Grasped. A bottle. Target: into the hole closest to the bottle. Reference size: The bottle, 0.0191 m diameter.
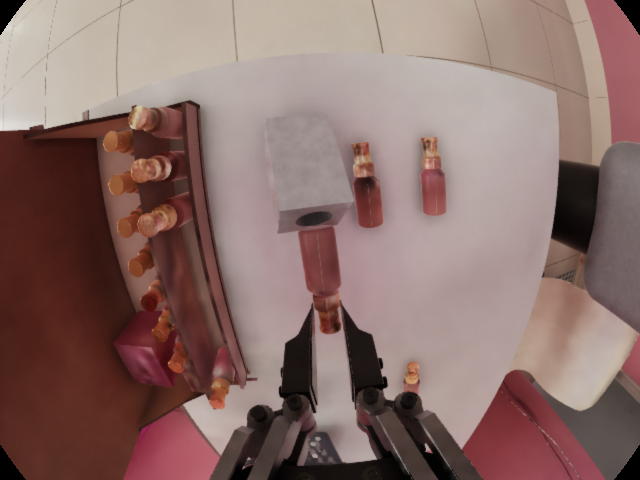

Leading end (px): [315, 227]
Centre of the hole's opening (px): [313, 219]
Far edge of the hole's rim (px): [315, 224]
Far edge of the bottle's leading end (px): [315, 224]
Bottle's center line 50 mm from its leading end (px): [328, 315]
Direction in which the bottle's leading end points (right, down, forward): [-0.14, -0.97, -0.19]
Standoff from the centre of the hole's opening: 5.9 mm
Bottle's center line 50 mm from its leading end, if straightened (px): [337, 326]
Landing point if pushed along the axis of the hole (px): [313, 216]

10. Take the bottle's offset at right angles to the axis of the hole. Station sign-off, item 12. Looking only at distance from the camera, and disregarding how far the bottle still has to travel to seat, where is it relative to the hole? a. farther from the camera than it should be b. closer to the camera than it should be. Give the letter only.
b

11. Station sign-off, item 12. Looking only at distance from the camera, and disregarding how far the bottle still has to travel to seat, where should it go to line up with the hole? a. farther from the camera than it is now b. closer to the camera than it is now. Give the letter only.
a

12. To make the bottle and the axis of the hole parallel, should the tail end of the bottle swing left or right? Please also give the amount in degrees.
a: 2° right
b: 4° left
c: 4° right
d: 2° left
c

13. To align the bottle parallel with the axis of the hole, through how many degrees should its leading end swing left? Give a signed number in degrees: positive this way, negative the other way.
4

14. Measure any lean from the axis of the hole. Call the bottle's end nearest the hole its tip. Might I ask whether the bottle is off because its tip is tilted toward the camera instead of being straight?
Yes

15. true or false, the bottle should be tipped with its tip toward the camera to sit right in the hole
false
